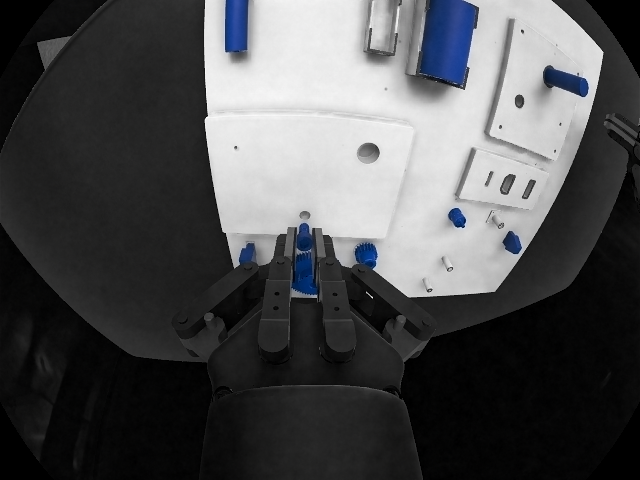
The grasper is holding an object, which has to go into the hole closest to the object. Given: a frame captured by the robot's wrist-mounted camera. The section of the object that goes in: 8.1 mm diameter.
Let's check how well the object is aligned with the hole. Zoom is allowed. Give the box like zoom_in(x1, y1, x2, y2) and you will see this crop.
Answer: zoom_in(250, 190, 350, 290)
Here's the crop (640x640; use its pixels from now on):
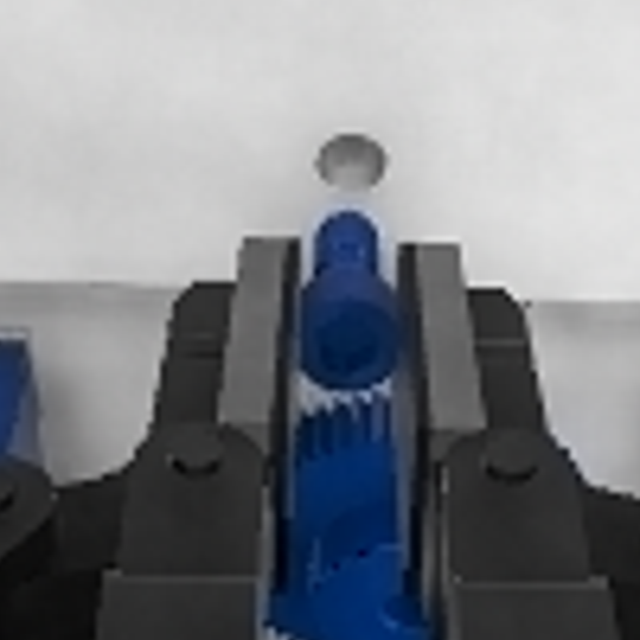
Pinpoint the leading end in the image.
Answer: (347, 239)
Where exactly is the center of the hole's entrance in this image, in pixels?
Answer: (351, 164)
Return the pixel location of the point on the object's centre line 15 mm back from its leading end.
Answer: (347, 293)
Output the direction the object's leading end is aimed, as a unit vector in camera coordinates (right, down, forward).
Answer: [-0.05, -0.47, 0.88]
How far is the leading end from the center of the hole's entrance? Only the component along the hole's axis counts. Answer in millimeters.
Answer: 8.2 mm
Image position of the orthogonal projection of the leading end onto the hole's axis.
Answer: (350, 201)
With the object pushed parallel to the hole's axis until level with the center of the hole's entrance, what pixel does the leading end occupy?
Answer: (349, 201)
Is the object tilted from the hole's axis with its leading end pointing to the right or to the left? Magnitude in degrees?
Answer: 1 degree left
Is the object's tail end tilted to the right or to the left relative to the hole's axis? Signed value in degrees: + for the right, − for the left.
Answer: +1
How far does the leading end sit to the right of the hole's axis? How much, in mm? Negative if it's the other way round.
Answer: -0.1
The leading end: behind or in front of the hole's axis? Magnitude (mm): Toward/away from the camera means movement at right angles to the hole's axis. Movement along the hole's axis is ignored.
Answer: 6.1 mm behind
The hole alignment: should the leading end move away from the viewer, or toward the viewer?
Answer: Toward
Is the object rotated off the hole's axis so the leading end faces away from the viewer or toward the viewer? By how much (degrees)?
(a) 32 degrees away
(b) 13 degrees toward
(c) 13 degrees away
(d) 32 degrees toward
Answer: c
